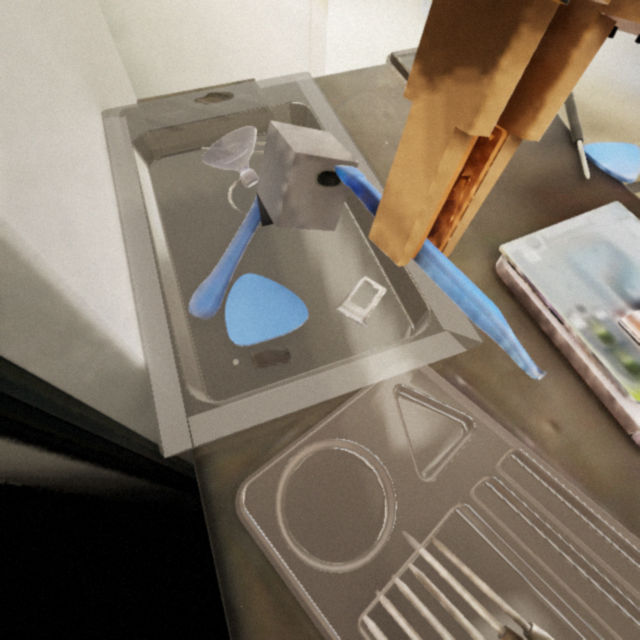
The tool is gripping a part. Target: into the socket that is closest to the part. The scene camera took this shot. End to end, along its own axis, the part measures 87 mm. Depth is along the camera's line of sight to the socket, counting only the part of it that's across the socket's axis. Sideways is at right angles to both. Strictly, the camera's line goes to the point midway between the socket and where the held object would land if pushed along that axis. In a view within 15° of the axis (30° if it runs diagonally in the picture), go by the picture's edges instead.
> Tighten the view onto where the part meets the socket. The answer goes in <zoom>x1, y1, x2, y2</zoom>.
<zoom>280, 100, 400, 220</zoom>
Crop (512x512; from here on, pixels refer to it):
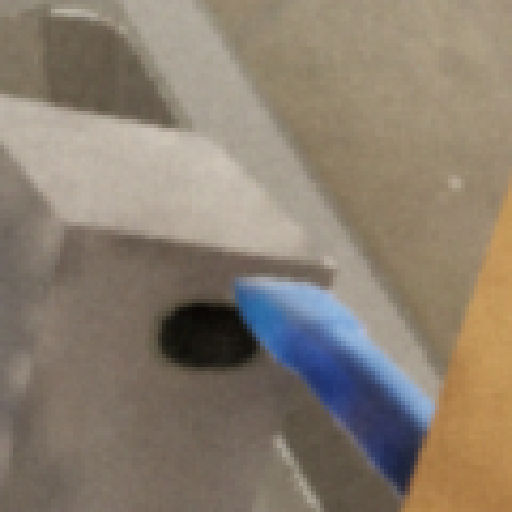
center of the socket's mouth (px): (211, 336)
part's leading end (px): (267, 285)
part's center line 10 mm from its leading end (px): (338, 358)
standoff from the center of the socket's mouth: 7 mm
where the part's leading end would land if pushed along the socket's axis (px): (231, 246)
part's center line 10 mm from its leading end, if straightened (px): (321, 344)
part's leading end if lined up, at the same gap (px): (244, 377)
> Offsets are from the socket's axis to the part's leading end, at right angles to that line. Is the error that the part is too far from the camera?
No
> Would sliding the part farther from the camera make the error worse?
No
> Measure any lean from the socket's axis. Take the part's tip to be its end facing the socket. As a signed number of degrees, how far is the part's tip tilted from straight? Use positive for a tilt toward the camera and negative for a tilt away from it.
+13°
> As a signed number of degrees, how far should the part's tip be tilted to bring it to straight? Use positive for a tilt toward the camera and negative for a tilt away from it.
-13°
